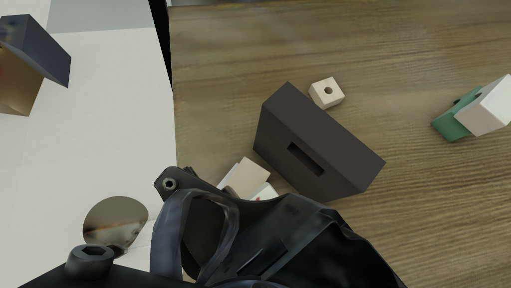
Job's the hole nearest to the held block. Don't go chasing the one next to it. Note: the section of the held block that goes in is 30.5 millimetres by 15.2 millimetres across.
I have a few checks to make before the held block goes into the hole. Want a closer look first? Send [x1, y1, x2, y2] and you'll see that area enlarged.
[240, 100, 390, 250]
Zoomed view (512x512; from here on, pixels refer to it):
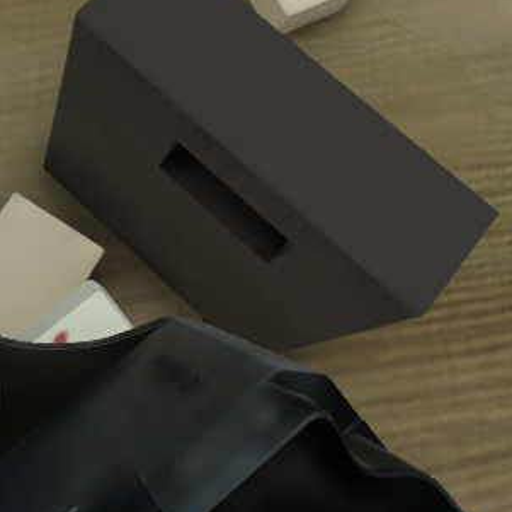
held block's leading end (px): [143, 338]
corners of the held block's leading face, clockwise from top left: [90, 276], [100, 283], [203, 408], [183, 389]
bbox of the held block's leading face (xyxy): [90, 276, 203, 408]
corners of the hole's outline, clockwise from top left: [175, 139], [296, 246], [267, 264], [158, 166]
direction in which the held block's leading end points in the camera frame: [0.77, -0.63, 0.10]
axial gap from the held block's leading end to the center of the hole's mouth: 34.4 mm
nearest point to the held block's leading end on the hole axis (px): [117, 320]
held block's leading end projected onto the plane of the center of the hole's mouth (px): [251, 216]

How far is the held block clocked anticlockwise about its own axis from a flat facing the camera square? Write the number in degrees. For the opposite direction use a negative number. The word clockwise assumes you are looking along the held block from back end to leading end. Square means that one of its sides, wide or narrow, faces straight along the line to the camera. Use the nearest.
-14

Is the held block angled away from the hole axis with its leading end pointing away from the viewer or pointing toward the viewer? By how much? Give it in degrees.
toward, 11 degrees

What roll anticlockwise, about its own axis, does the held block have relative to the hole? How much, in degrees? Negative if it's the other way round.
-11

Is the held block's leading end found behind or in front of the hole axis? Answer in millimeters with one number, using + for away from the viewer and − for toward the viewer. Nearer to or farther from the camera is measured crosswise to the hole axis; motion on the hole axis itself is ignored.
-4.8

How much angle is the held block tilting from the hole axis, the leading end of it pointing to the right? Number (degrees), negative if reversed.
+7
